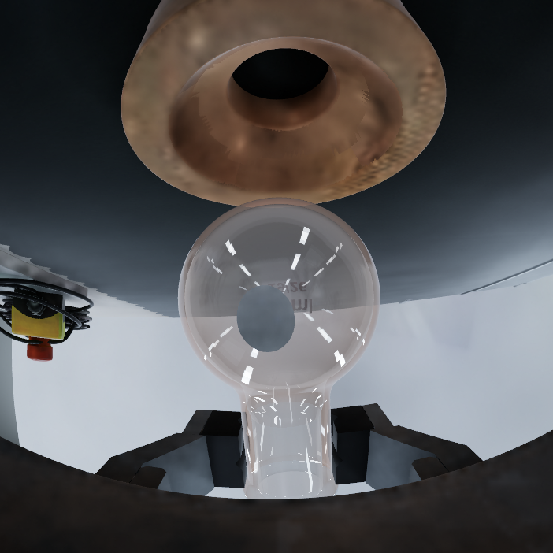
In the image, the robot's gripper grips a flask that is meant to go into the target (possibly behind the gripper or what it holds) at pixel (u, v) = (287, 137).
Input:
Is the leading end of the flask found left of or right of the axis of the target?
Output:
Left
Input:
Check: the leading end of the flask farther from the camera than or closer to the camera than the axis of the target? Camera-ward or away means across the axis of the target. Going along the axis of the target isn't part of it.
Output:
Farther
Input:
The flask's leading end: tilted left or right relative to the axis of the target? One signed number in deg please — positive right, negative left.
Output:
1
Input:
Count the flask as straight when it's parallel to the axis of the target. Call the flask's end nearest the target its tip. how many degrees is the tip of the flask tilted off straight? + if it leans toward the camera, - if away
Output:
+10°
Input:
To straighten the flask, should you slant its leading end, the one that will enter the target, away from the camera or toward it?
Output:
away
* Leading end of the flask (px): x=274, y=202
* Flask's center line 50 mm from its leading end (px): x=284, y=391
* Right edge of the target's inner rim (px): x=398, y=135
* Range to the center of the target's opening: 7.4 cm
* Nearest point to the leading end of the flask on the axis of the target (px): x=290, y=172
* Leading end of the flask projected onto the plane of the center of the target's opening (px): x=272, y=170
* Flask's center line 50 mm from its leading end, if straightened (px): x=288, y=399
